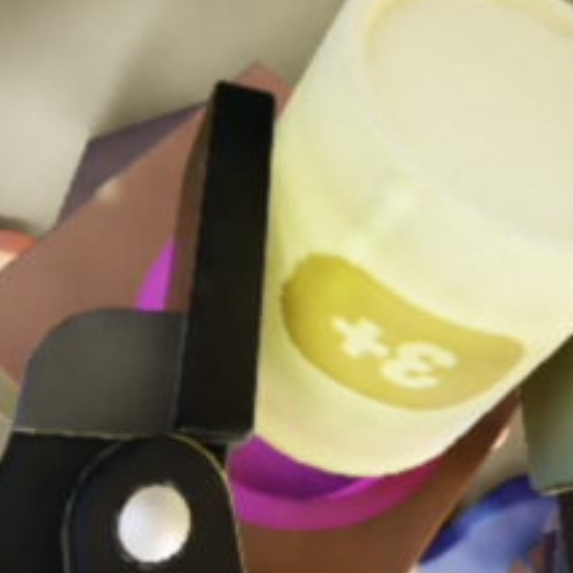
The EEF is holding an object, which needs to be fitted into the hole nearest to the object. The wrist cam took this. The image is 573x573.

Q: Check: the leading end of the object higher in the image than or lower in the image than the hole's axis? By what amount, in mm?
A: 0 mm

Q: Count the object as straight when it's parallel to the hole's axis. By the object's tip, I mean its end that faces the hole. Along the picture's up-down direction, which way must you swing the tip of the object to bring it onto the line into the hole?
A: Upward

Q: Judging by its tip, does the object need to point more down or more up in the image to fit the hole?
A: up

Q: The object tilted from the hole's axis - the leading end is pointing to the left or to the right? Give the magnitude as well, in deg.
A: left, 10 degrees
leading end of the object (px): (349, 310)
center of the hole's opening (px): (306, 337)
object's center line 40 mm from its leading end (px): (481, 144)
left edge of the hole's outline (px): (155, 331)
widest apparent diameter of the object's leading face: 319 px
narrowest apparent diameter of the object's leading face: 267 px
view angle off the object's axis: 34 degrees
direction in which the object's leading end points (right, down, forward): [-0.33, 0.57, 0.75]
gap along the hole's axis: 17 mm
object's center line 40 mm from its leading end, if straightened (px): (428, 201)
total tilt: 15 degrees
